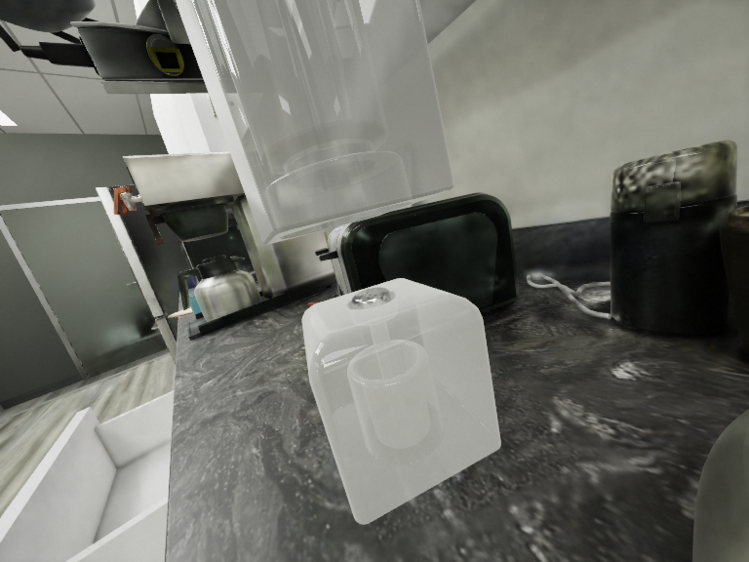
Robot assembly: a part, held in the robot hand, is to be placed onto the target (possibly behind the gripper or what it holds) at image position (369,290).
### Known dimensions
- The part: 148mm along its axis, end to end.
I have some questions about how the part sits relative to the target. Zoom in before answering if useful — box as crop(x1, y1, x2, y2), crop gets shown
crop(240, 40, 560, 360)
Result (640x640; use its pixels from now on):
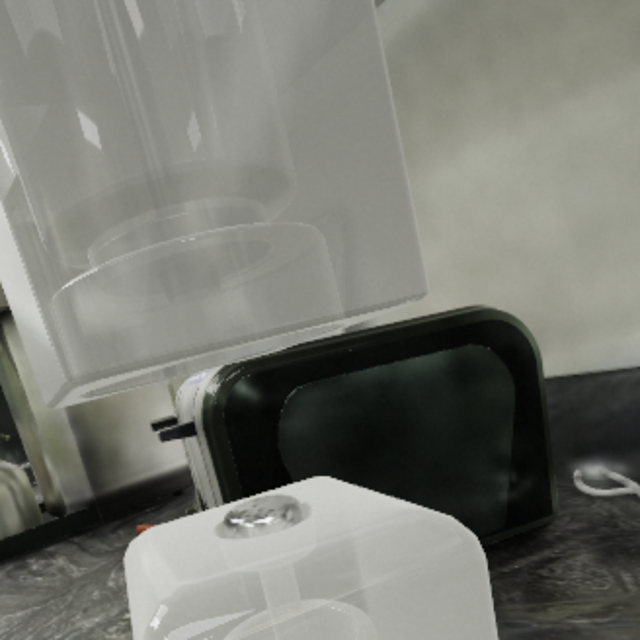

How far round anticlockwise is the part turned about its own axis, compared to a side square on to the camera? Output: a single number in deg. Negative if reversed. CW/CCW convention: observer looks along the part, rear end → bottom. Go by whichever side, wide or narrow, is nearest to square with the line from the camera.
22

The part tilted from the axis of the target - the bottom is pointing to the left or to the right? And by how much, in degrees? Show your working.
Bottom at [214, 362]
30 mm back along its center line: [153, 148]
If it were straight, that would be at [159, 145]
The difference has a component of 7.3 px to the left
At about 7.22 px/mm, that's 7.3 / 7.22 = 1.0 mm
Its rear end leans asin(1.0 / 30) = 2° that way, so its bottom points to the right
So: right, 2°

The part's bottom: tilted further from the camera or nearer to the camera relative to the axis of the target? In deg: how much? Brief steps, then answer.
Bottom at [214, 362]
30 mm back along its center line: [153, 148]
If it were straight, that would be at [159, 145]
The difference has a component of 1.2 px further from the camera
At about 3.33 px/mm, that's 1.2 / 3.33 = 0.4 mm
Its rear end leans asin(0.4 / 30) = 1° that way, so its bottom points nearer to the camera
So: nearer, 1°

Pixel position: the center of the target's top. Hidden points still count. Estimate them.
[259, 501]

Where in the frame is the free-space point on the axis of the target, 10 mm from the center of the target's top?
[244, 439]

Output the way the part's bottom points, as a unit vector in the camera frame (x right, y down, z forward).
[0.26, 0.94, 0.21]

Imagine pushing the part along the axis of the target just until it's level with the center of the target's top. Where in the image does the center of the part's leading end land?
[249, 500]

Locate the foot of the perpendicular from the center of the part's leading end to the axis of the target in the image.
[224, 359]

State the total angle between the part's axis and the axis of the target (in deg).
2°
